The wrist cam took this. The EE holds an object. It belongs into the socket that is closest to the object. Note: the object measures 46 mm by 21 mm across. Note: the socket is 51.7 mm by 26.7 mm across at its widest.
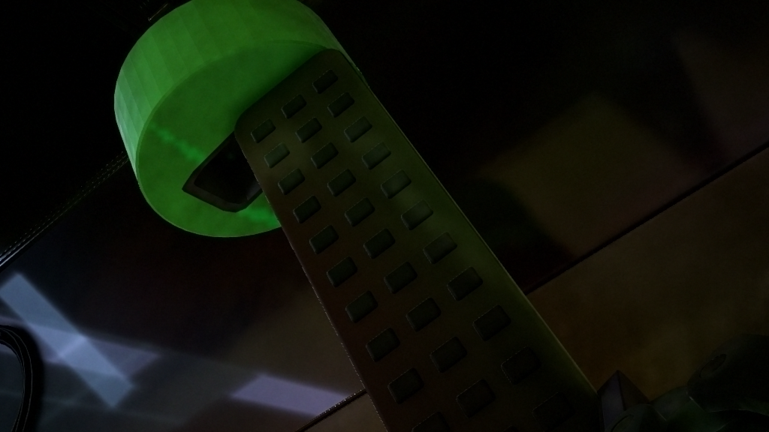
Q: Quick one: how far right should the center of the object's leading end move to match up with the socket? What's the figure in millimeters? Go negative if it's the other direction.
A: -19
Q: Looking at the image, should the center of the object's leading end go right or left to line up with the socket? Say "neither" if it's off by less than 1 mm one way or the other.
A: Left
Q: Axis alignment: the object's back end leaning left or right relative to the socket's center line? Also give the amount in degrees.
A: 0°
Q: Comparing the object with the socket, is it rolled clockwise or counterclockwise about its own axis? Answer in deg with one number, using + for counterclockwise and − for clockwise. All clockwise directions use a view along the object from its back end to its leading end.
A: -8
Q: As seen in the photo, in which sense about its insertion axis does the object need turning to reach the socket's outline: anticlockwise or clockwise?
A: anticlockwise
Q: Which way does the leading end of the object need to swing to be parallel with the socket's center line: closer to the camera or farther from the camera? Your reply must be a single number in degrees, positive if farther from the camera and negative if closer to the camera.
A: -1
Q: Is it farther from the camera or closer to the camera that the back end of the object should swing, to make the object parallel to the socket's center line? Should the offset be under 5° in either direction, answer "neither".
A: neither
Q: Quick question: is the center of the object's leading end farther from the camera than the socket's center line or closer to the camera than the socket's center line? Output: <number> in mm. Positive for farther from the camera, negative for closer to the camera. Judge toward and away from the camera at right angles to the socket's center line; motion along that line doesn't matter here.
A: -17
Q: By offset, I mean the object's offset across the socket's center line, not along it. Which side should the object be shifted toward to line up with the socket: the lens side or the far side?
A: the far side
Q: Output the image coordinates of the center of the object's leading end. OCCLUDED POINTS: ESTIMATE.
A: (293, 96)
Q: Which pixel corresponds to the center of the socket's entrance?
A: (263, 149)
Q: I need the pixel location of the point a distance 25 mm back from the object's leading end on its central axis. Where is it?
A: (320, 140)
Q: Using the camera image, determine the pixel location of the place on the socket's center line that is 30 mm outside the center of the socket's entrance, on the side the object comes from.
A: (292, 203)
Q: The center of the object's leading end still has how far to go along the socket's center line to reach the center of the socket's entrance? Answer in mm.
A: 2 mm
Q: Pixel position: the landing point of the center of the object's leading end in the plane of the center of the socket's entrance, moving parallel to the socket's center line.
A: (291, 93)
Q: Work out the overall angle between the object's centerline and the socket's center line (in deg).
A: 1
